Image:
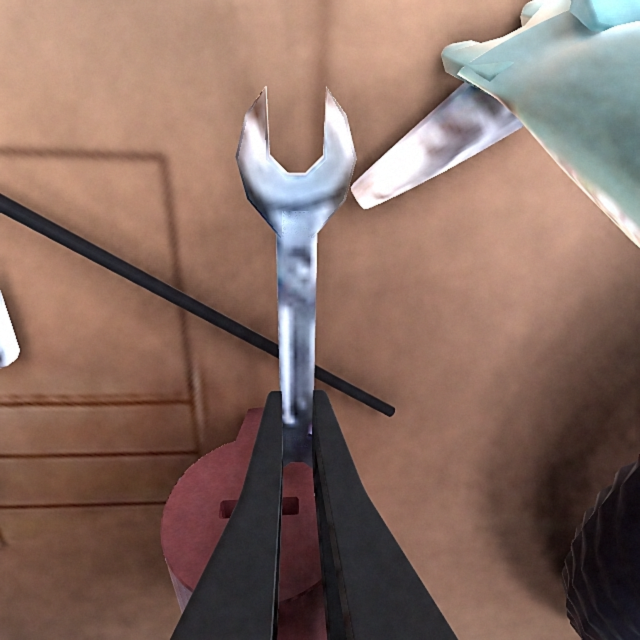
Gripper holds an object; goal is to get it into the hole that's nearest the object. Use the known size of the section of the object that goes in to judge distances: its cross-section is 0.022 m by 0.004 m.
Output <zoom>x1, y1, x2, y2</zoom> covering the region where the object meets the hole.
<zoom>110, 200, 450, 540</zoom>
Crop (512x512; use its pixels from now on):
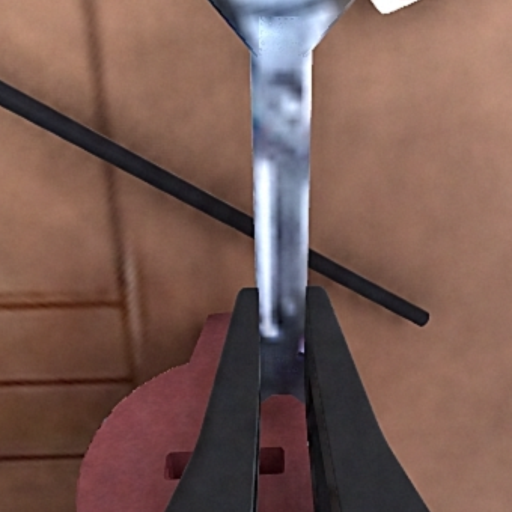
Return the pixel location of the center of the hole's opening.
[225, 462]
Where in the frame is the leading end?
[282, 439]
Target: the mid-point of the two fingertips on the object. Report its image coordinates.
[281, 302]
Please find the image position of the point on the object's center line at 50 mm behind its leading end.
[281, 242]
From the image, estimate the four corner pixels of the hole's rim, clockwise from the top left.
[166, 452], [283, 446], [284, 473], [163, 480]
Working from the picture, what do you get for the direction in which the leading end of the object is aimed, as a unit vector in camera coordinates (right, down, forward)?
[-0.02, 0.86, 0.52]
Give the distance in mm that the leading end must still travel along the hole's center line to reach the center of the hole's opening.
3.7 mm
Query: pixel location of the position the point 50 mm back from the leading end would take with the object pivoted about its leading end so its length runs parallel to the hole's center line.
[278, 250]
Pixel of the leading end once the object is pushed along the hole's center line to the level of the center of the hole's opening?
[282, 450]
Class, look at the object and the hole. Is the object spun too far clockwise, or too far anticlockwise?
clockwise
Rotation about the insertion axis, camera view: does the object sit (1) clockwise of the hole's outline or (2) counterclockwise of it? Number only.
1
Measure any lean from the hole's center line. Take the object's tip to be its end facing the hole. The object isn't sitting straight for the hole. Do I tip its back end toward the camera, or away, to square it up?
Toward
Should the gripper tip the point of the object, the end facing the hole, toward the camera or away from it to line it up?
Away from it
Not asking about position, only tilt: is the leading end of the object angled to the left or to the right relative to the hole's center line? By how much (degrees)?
left, 0.9°
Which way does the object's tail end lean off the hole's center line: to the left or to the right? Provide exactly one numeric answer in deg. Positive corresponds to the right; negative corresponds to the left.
+0.9
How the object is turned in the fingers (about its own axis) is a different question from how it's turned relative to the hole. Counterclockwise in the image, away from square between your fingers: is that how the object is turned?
No
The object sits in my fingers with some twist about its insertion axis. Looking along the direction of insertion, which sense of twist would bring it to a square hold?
Counterclockwise
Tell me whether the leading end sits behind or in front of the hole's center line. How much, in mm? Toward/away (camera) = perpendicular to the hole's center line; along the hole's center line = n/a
behind, 1.6 mm
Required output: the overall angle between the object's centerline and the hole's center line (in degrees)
2.7°
